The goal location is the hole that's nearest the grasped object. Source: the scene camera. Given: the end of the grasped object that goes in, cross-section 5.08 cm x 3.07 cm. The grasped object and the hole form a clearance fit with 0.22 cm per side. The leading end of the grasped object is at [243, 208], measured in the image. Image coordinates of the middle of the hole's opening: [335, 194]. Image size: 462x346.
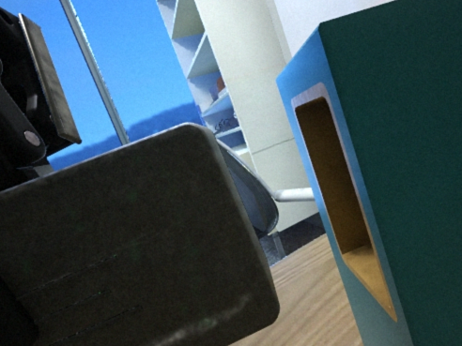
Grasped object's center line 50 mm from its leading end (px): [54, 288]
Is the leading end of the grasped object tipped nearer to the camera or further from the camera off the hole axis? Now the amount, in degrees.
Nearer, 1 degree
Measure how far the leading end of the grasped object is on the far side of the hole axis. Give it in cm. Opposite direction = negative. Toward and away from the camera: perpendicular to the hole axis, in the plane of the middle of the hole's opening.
-0.31
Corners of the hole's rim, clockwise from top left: [293, 107], [325, 94], [392, 312], [341, 255]
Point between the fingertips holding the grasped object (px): [37, 322]
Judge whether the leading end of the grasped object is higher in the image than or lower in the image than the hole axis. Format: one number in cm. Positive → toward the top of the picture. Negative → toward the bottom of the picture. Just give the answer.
0.56
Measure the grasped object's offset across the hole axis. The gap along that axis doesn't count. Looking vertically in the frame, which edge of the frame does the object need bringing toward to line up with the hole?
The bottom edge
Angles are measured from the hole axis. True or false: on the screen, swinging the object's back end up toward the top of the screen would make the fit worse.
False
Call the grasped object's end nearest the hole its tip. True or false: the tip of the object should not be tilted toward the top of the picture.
True
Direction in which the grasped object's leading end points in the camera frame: [0.92, -0.38, 0.13]
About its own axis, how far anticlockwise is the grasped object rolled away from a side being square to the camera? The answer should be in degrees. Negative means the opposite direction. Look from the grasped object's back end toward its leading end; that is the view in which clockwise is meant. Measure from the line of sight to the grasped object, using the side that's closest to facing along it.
-13
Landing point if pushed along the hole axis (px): [330, 175]
